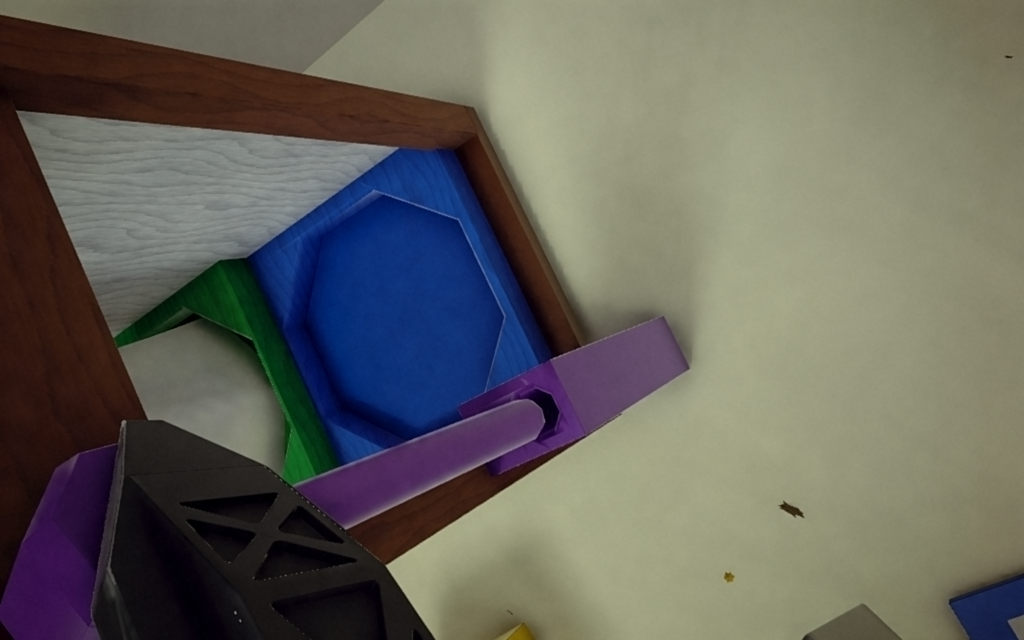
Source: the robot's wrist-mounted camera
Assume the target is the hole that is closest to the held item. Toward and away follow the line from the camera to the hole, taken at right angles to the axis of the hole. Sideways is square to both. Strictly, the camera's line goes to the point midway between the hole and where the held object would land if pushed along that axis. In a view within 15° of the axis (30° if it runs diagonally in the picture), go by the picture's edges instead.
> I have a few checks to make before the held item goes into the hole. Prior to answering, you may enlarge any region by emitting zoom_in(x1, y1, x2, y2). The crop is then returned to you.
zoom_in(470, 310, 700, 540)
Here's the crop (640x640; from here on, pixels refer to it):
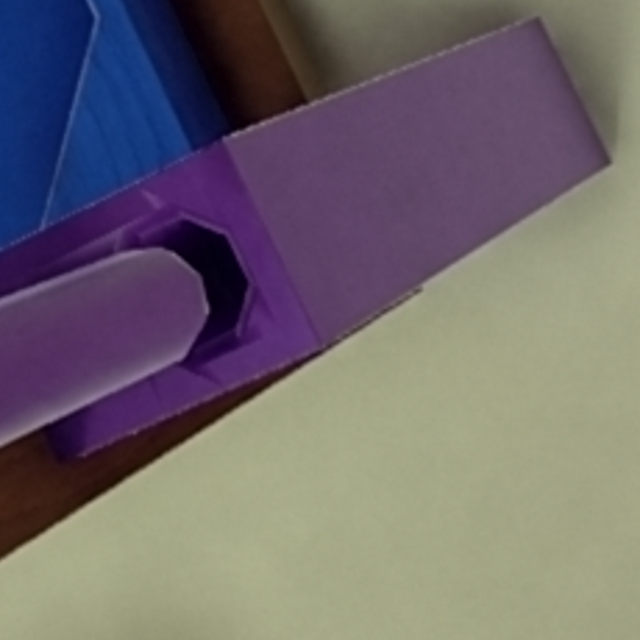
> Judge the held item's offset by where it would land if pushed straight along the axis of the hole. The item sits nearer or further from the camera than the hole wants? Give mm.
Nearer, 6.5 mm.
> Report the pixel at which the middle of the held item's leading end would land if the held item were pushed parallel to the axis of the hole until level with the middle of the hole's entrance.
(241, 260)
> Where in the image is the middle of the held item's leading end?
(170, 297)
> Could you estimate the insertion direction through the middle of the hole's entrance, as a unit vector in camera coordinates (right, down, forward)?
[0.45, -0.12, 0.88]
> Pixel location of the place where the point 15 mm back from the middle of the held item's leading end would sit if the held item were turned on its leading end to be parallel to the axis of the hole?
(84, 341)
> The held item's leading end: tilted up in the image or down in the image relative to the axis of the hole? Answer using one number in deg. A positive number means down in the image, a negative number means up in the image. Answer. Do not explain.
+2.0
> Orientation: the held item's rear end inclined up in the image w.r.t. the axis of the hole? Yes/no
Yes
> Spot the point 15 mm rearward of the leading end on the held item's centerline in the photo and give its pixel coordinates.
(76, 337)
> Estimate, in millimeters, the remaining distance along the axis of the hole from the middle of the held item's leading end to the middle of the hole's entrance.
14.3 mm
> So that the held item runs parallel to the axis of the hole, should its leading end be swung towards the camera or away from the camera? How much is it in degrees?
2.0° away
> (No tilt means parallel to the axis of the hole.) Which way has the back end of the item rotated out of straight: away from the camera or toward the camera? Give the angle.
Away from the camera, 2.0°
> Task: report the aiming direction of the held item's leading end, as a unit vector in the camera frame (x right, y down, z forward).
[0.50, -0.11, 0.86]
